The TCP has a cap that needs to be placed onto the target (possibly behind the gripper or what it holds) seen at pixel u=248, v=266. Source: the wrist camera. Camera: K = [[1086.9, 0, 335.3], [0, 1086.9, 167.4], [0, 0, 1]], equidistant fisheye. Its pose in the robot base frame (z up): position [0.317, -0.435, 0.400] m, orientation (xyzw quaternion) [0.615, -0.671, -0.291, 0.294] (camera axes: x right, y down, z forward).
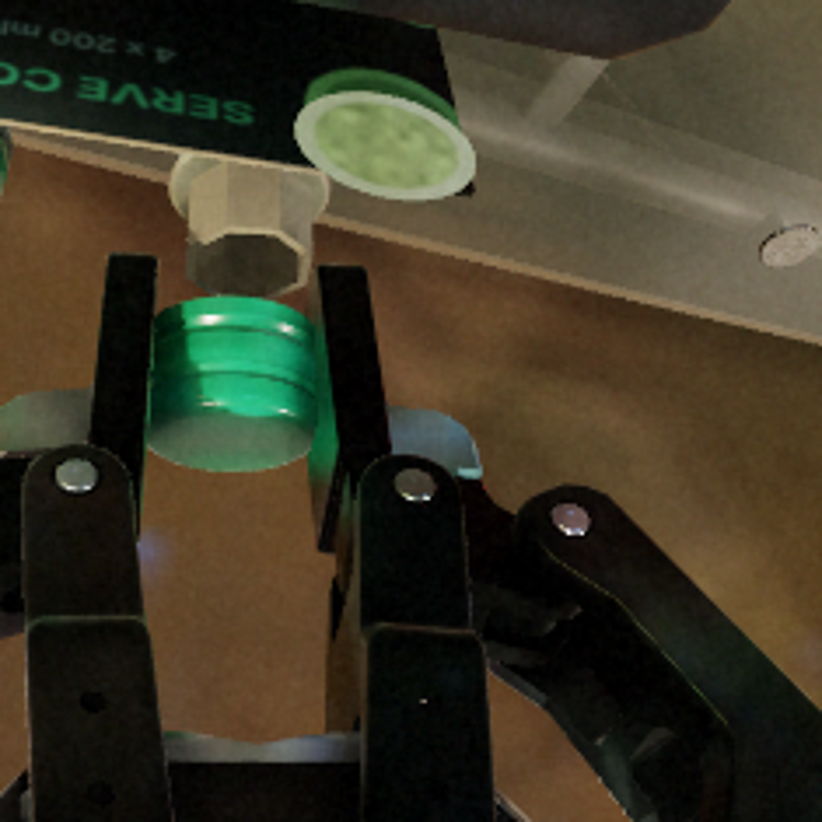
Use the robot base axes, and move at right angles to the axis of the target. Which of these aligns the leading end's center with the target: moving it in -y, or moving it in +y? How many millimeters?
-y, 2.2 mm
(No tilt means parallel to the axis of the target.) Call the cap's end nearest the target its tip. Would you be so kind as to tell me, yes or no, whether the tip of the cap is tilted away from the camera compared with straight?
No
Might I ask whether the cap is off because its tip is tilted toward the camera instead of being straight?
Yes
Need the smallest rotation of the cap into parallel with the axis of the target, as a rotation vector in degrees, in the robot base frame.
[0, 5, 0]
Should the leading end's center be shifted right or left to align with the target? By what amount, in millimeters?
right, 2.4 mm
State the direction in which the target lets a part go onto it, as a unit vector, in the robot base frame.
[0.00, 0.00, -1.00]
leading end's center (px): [231, 337]
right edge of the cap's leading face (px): [319, 338]
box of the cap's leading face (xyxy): [143, 293, 319, 375]
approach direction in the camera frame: [-0.04, -0.75, 0.66]
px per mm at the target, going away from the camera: 3.8
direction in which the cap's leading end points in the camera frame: [-0.04, -0.80, 0.59]
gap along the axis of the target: 13.6 mm
